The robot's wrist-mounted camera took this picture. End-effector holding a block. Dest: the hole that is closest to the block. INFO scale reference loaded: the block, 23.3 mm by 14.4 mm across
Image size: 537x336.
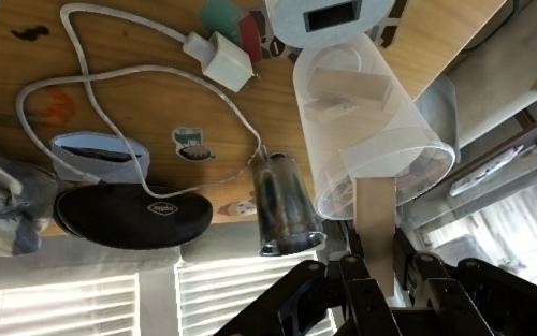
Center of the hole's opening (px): (332, 16)
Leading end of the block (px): (373, 177)
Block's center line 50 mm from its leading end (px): (373, 256)
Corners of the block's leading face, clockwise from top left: (352, 177), (389, 176), (396, 177), (355, 178)
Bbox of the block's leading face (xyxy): [352, 176, 396, 178]
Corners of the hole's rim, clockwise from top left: (307, 13), (357, 0), (354, 19), (310, 30)
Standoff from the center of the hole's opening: 84 mm
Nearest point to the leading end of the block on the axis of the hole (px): (362, 181)
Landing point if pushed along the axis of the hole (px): (347, 28)
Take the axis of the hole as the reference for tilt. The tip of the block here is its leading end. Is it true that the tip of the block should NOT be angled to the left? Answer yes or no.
no
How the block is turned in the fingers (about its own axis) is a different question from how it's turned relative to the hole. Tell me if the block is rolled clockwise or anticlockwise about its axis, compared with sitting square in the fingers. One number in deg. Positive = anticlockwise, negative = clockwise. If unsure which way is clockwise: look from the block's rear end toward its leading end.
-1.9
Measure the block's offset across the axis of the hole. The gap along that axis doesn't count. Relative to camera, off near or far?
Far
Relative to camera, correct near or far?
Near
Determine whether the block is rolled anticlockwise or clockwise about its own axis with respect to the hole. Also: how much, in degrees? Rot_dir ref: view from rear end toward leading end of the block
Clockwise, 2.2 degrees
